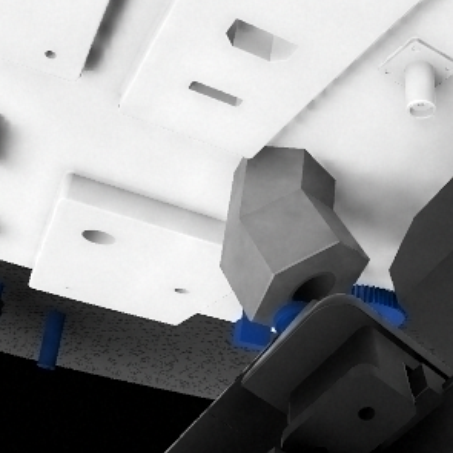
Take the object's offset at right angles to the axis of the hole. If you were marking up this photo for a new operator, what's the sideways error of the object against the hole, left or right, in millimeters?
Left, 10 mm

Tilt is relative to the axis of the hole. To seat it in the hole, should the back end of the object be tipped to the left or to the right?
right

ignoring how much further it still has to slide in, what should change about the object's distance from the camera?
make it farther

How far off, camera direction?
5 mm too close to the camera.

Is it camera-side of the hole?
Yes.

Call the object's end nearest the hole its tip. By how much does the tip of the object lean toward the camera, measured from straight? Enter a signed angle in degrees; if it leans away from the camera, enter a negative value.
-15°

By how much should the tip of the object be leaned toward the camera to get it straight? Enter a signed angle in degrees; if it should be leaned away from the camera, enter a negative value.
15°
